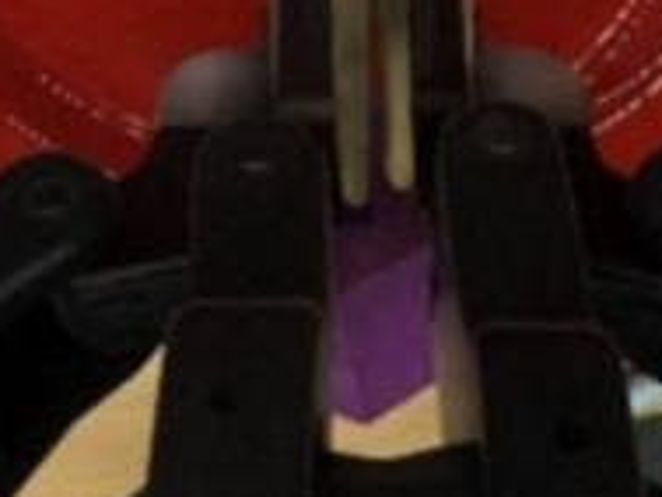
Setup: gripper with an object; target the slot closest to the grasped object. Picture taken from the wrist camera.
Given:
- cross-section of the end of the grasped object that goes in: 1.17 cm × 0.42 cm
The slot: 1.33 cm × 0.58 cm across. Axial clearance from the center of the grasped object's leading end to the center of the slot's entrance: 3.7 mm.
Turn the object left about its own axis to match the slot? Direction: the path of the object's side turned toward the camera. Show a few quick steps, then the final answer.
Across its leading end, its midline runs from (344, 201) to (410, 176)
Matched to the slot, that would run from (341, 190) to (414, 186)
So it's rolled about 23° right
=> Yes
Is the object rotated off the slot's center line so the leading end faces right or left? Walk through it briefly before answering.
Leading end at (377, 188)
20 mm back along its center line: (375, 92)
If it were straight, that would be at (361, 91)
The difference has a component of 13.4 px right
At about 6.95 px/mm, that's 13.4 / 6.95 = 1.9 mm
Its tail end leans asin(1.9 / 20) = 5° that way, so its leading end points left
=> Left
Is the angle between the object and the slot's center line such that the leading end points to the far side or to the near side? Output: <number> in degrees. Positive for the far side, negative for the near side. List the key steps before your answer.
Leading end at (377, 188)
20 mm back along its center line: (375, 92)
If it were straight, that would be at (361, 91)
The difference has a component of 2.8 px to the near side
At about 4.39 px/mm, that's 2.8 / 4.39 = 0.6 mm
Its tail end leans asin(0.6 / 20) = 2° that way, so its leading end points to the far side
=> 2
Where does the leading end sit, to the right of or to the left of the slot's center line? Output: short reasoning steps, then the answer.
Leading end at (377, 188), slot at (332, 216)
Gap along the axis ≈ 3.7 mm
Pushed straight in, it lands at (380, 204)
Its miss has a component of 49.8 px right
Scale that way ≈ 6.25 px/mm
Offset = 49.8 / 6.25 = 8.0 mm
=> Right
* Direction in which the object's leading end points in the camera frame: [0.04, 0.70, 0.72]
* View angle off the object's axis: 44 degrees
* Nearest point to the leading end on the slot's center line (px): (328, 200)
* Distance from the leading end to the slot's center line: 8.0 mm
